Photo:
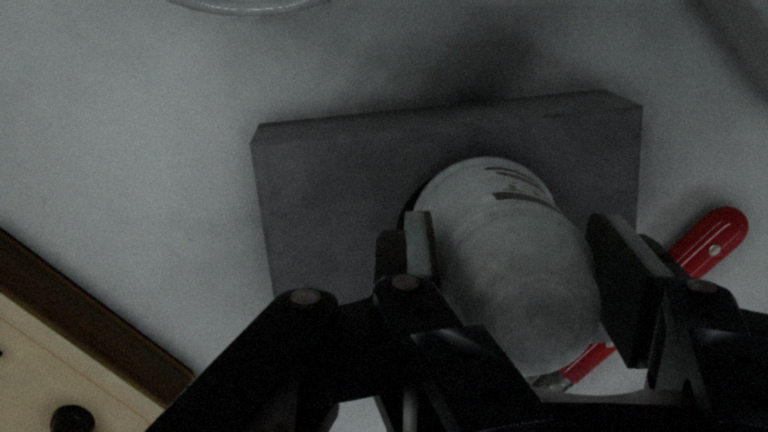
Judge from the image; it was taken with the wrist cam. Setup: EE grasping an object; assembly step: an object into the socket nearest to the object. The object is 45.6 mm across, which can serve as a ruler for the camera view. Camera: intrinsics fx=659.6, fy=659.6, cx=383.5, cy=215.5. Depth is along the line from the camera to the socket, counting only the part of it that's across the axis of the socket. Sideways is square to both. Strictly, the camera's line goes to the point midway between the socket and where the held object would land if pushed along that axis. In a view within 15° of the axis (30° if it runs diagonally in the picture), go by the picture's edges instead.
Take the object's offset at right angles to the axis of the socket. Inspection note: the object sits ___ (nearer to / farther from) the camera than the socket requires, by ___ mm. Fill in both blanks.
Nearer to, 2.7 mm

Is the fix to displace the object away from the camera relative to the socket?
Yes

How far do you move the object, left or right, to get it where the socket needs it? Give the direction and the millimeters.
4.8 mm left

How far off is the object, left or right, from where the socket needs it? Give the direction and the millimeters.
4.8 mm right

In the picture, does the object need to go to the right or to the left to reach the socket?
It needs to go to the left.

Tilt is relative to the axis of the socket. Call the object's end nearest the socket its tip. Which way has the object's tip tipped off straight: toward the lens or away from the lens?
Away from the lens, by 7°.
